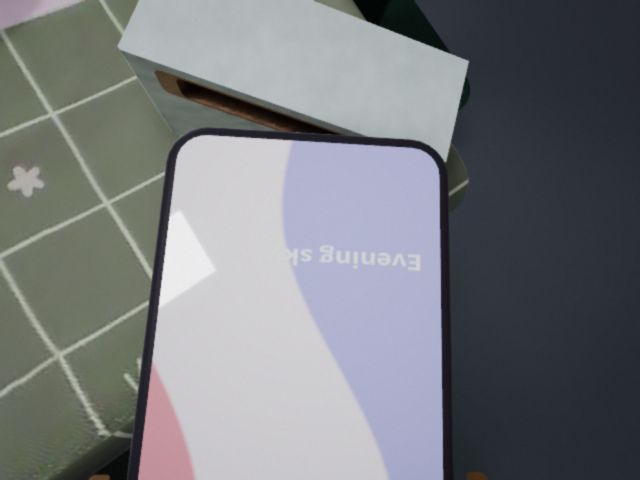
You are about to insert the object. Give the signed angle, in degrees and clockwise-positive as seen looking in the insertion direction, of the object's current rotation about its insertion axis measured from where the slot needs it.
-6°

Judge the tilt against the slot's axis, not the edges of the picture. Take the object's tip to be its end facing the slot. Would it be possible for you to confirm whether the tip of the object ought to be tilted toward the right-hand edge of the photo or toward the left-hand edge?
It ought to be tilted toward the right-hand edge.

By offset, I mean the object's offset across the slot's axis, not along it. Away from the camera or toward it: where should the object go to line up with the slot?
Away from it

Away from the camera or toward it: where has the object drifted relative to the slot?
Toward it

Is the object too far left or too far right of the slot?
right
